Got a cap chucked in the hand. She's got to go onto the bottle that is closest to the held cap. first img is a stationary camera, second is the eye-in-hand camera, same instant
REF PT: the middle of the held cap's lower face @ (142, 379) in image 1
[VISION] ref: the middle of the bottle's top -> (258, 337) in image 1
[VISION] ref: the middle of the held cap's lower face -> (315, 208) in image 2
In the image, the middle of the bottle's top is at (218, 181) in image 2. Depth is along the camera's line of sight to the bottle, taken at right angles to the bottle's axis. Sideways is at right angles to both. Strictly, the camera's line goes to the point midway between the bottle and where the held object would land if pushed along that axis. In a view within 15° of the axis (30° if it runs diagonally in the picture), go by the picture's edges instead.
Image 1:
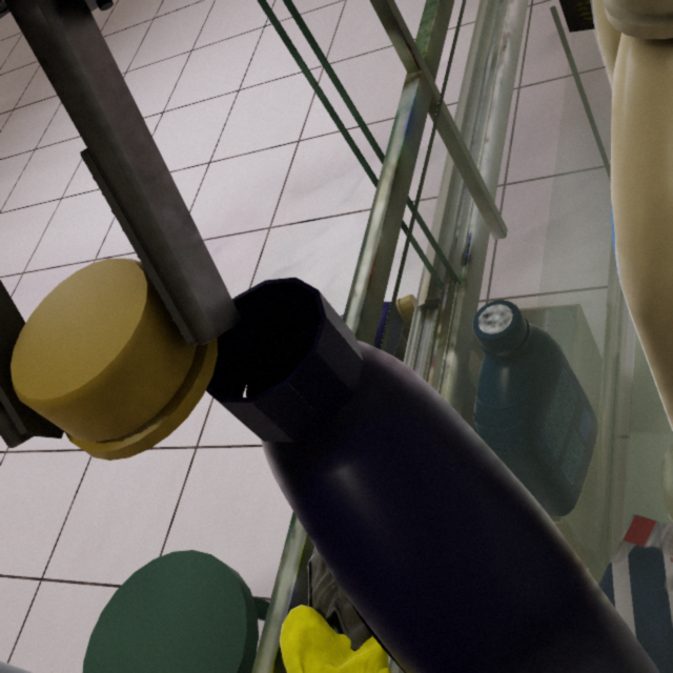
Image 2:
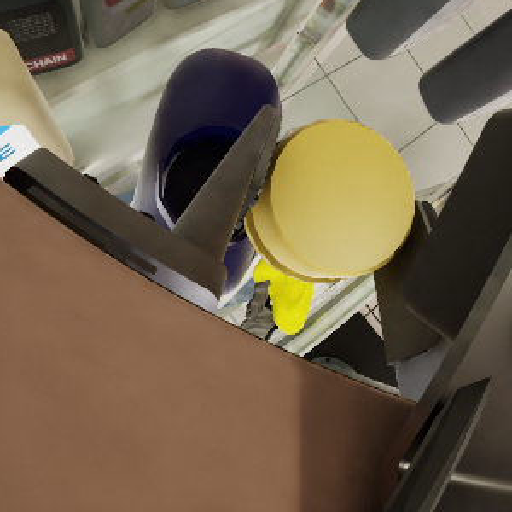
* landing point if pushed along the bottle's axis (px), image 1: (168, 400)
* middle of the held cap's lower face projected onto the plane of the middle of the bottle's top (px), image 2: (304, 212)
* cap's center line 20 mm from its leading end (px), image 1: (90, 336)
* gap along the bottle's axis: 11 mm
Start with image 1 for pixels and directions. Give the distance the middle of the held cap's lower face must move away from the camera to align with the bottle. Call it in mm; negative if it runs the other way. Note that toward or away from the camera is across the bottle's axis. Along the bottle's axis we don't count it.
-9
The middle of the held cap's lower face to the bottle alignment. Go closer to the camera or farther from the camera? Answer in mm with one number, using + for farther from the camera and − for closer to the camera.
-9
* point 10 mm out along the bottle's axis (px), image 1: (238, 315)
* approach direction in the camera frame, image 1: [0.46, 0.55, 0.70]
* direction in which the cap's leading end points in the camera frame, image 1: [0.46, 0.55, 0.70]
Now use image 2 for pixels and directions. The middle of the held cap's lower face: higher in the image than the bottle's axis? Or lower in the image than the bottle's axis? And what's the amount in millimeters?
lower, 7 mm
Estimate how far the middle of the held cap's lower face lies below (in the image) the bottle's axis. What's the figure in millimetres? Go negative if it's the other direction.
7
